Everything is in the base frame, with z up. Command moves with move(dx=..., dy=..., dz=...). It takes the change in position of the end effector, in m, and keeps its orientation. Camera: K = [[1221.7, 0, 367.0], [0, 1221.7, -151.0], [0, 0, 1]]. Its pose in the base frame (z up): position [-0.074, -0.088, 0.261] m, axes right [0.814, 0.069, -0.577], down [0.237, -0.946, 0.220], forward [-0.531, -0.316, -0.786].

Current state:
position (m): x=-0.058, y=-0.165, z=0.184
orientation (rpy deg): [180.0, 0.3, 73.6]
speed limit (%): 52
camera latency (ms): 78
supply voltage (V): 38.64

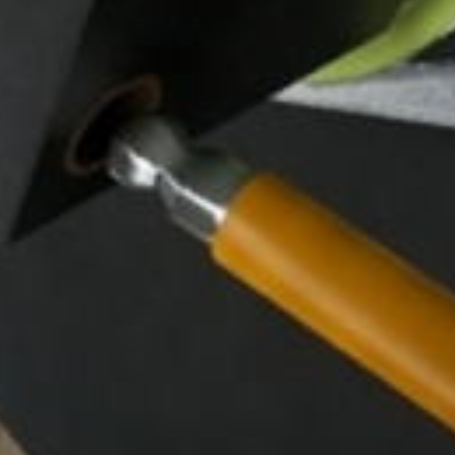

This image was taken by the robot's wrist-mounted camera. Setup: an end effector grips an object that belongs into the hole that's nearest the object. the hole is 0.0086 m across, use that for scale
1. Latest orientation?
[180.0, 0.3, 73.6]
